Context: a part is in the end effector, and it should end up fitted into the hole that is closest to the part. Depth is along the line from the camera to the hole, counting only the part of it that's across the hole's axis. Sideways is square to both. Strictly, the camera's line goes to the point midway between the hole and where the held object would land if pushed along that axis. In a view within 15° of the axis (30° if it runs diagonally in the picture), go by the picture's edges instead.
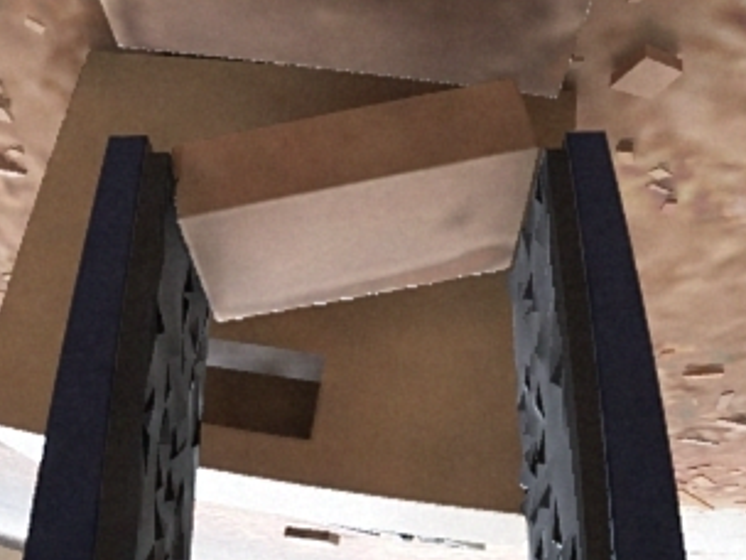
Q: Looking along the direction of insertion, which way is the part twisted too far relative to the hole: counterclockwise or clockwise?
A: counterclockwise
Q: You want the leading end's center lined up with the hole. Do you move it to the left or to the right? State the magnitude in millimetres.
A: 25.3 mm left
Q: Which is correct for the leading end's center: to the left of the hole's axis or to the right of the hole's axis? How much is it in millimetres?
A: 25.3 mm right
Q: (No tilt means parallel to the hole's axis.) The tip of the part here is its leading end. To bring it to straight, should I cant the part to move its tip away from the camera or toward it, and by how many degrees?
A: Tip away from the camera, 3°
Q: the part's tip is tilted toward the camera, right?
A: yes
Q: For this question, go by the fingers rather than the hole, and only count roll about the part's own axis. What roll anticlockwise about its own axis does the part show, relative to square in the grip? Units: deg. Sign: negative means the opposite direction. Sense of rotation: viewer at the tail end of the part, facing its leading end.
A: 10
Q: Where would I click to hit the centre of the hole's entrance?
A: x=185, y=376
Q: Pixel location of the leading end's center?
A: x=359, y=266
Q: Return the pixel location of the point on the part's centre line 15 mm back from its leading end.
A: x=346, y=197
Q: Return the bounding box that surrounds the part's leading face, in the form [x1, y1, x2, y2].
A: [212, 206, 511, 326]
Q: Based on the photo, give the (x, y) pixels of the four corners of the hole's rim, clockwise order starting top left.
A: x=73, y=316, x=326, y=354, x=310, y=440, x=51, y=394
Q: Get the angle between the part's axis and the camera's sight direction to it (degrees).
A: 27
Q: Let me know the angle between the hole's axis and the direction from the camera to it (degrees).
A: 22
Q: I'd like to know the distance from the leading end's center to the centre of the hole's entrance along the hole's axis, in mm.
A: 25.9
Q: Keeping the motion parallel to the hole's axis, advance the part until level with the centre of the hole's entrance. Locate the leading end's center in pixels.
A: x=372, y=341
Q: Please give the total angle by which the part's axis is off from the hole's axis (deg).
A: 3
